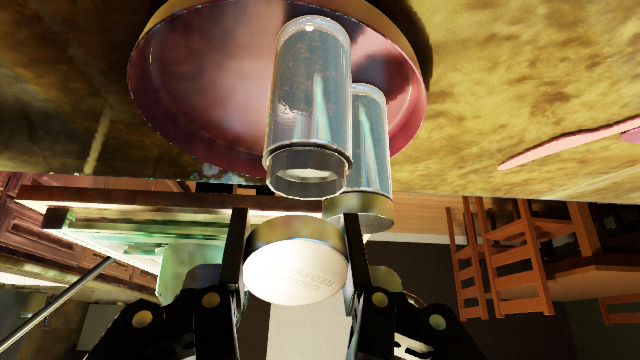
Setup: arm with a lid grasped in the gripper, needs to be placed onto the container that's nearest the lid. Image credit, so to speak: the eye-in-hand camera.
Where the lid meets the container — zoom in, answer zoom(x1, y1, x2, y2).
zoom(200, 110, 380, 290)
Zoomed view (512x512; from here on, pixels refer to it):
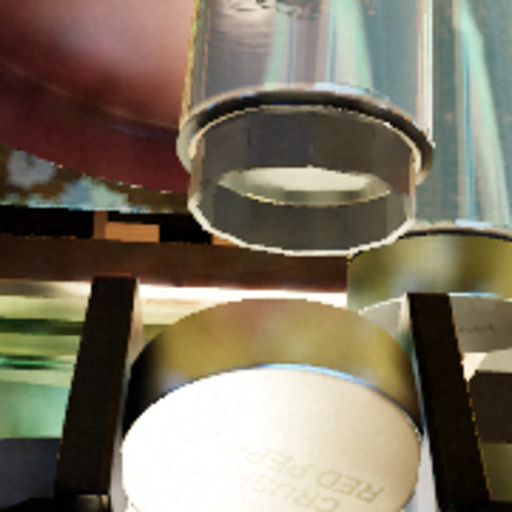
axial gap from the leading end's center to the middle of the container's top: 31.4 mm
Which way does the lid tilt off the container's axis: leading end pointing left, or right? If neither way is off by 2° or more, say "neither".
left
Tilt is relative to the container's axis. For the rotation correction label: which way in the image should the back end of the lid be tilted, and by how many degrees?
Left, 3°
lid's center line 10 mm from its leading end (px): [272, 456]
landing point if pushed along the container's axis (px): [284, 208]
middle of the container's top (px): [303, 214]
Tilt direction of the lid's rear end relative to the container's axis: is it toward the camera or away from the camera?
toward
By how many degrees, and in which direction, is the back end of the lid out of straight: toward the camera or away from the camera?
28°, toward the camera
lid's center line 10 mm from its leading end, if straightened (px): [268, 470]
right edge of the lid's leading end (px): [416, 402]
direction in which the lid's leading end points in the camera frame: [-0.06, -0.61, 0.79]
